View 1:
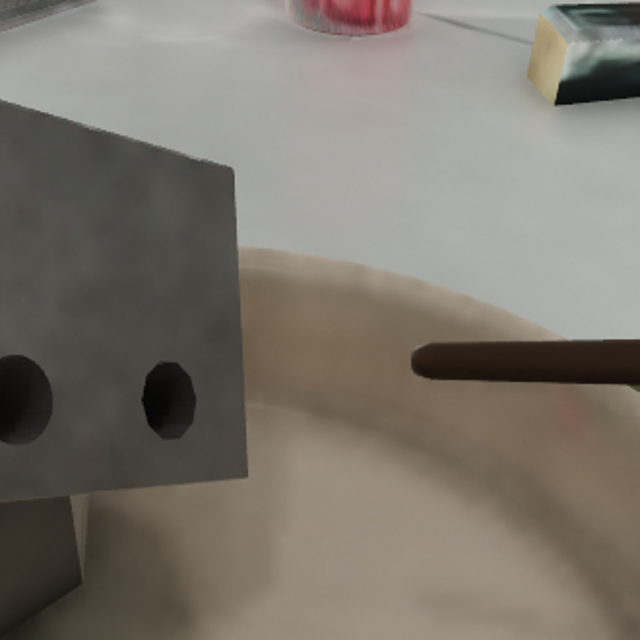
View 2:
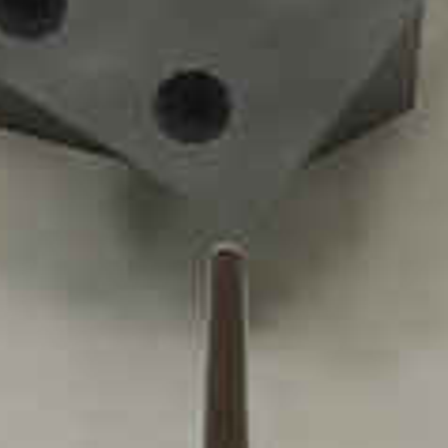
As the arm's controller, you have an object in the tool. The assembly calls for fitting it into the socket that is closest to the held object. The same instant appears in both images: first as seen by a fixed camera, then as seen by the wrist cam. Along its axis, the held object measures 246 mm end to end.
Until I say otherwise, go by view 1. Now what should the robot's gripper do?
Tilt the object's rear end 5 deg toward the top of the picture and 4 deg to the near side, pivoting on its leading end. Move the object 1.9 mm toward the bottom of the picture and 4.3 mm to the near side. Then guide it straight in.
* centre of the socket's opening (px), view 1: [170, 400]
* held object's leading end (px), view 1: [417, 361]
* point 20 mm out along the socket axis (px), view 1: [302, 388]
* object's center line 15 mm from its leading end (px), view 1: [551, 361]
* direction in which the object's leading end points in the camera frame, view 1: [-0.87, -0.01, 0.49]
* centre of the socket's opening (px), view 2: [192, 107]
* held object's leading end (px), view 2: [226, 254]
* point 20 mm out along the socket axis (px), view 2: [188, 192]
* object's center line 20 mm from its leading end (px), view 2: [226, 372]
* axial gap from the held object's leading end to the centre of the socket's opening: 32.5 mm
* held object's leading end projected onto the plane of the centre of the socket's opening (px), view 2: [231, 112]
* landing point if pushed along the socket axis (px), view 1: [191, 383]
